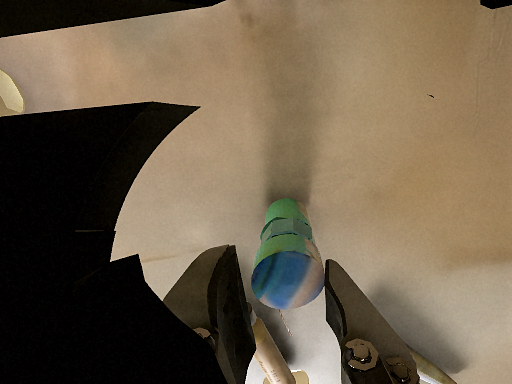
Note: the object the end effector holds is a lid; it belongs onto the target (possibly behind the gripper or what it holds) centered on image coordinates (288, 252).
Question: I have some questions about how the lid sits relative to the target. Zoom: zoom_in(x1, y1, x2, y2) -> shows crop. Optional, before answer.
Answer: zoom_in(220, 180, 340, 300)
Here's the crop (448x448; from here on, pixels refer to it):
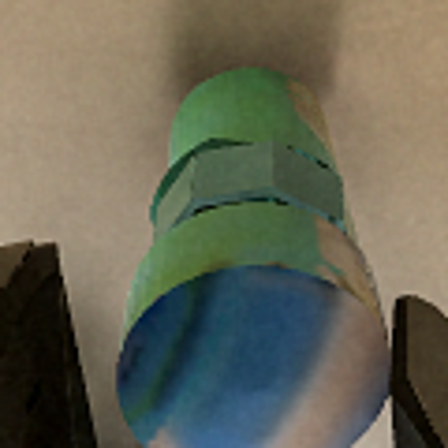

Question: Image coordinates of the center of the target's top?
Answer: (255, 271)

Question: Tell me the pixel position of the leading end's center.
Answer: (249, 311)

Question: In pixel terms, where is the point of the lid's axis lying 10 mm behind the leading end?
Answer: (248, 366)

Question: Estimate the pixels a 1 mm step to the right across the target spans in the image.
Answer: 7.5

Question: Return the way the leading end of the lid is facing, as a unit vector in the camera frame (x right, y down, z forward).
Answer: [0.11, -0.42, 0.90]

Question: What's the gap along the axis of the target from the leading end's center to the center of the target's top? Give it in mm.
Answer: 12.4 mm

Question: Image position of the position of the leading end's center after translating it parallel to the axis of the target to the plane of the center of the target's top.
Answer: (251, 245)

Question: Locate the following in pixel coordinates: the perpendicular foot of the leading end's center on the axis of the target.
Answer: (253, 338)

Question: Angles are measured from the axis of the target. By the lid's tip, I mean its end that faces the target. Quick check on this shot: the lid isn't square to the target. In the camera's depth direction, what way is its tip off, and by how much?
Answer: Away from the camera, 6°

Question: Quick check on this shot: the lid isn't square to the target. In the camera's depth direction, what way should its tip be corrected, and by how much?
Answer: Toward the camera, 6°

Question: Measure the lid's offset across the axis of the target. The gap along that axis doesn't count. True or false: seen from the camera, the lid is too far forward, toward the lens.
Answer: True

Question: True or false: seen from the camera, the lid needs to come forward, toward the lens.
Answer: False
